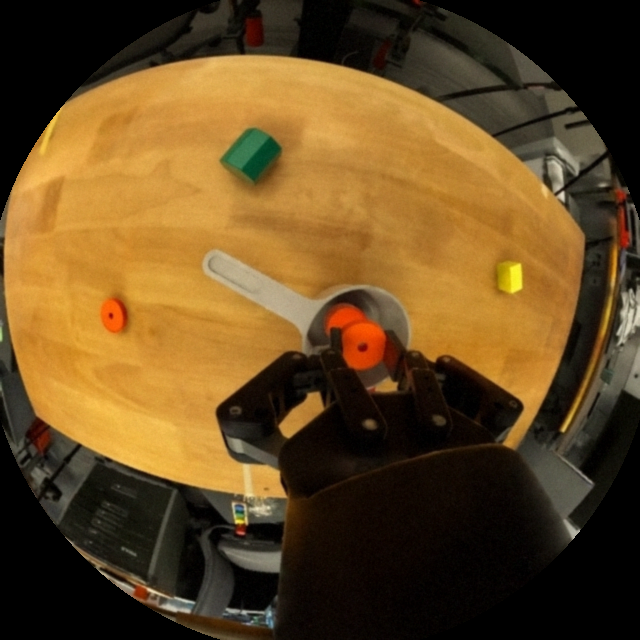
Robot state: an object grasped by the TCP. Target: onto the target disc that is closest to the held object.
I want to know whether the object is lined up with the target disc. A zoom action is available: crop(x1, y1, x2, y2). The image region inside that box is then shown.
crop(320, 250, 420, 350)
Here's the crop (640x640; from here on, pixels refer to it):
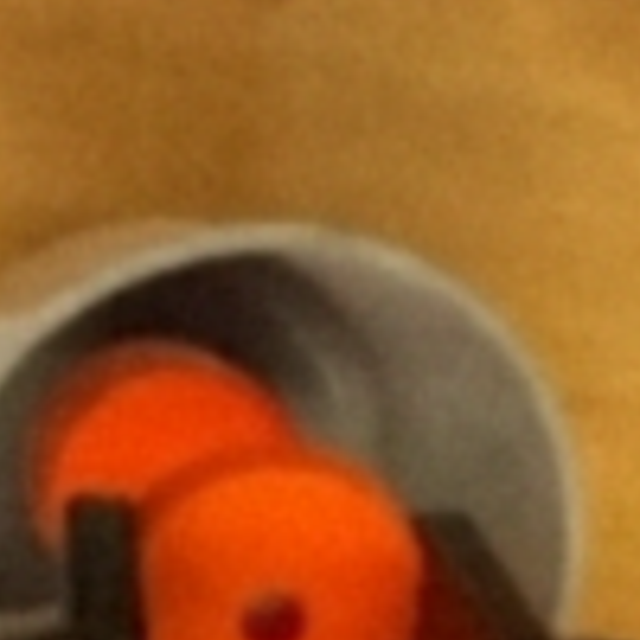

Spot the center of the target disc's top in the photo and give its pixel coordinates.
[180, 499]

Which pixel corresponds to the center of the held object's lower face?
[258, 587]

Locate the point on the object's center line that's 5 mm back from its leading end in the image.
[264, 607]

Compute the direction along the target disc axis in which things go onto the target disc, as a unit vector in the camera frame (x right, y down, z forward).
[-0.14, -0.27, 0.95]

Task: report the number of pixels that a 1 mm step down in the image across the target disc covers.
6.9

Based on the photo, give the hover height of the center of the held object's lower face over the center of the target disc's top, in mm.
34.1

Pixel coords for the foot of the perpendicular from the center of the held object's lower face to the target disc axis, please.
[255, 587]

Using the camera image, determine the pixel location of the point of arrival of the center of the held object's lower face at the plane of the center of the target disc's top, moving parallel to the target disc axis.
[183, 500]

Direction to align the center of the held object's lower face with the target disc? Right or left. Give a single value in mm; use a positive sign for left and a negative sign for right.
+0.4
